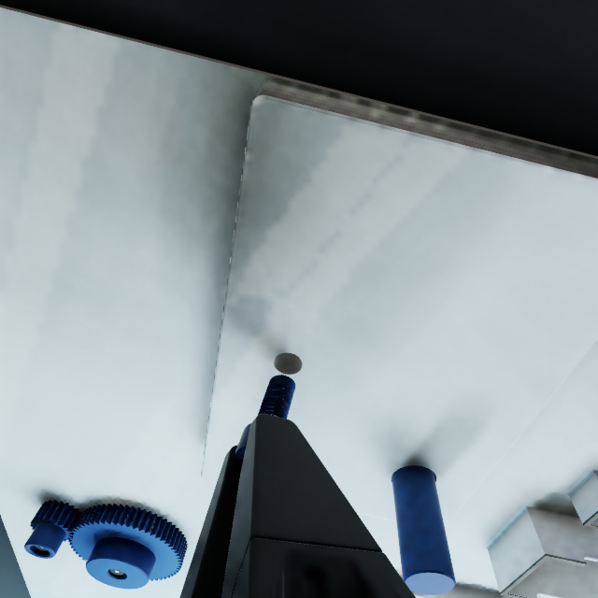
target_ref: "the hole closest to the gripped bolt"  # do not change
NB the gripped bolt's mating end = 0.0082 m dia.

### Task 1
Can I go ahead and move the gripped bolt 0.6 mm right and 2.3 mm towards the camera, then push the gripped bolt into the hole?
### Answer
Not yet. Tilt the gripped bolt's rear end 6° right, pivoting on its leading end. Then make that move, and slide it straight in.
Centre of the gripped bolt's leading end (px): (282, 383)
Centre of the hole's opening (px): (287, 363)
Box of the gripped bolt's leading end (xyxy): [269, 374, 295, 393]
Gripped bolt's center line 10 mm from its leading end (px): (275, 408)
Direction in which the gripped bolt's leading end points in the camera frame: [0.19, -0.52, 0.83]
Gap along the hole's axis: 6.8 mm
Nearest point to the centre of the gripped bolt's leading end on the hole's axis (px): (285, 379)
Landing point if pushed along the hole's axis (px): (285, 368)
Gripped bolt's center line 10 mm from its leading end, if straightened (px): (278, 408)
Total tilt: 6°
